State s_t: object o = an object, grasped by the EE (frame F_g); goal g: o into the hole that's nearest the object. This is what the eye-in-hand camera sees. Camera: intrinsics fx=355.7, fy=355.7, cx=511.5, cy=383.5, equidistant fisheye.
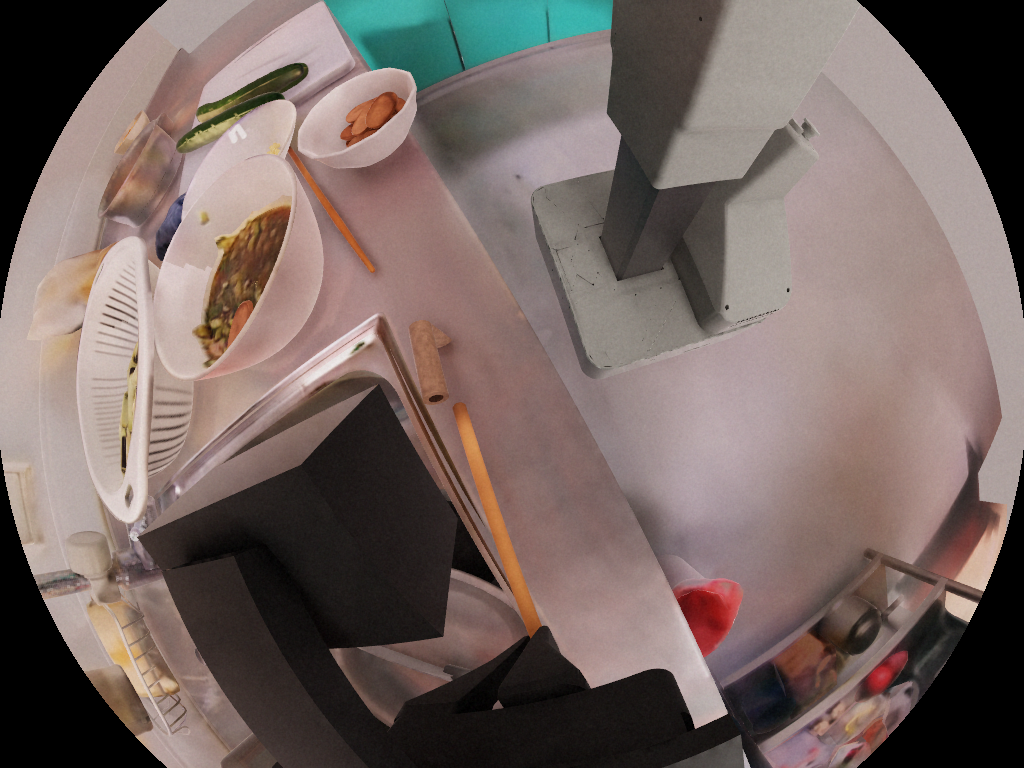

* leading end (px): (458, 404)
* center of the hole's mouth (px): (436, 398)
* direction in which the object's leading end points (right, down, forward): [-0.32, -0.85, 0.42]
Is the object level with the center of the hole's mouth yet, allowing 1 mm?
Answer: no
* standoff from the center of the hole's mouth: 8 mm
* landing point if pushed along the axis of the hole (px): (454, 391)
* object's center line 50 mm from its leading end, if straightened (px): (486, 501)
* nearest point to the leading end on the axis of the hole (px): (439, 411)
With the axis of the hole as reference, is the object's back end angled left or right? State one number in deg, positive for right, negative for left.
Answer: 1
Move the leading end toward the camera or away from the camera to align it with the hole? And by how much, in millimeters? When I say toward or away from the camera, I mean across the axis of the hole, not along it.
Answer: away, 3 mm
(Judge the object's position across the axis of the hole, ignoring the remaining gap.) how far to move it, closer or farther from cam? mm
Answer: farther, 3 mm
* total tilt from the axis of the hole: 2°
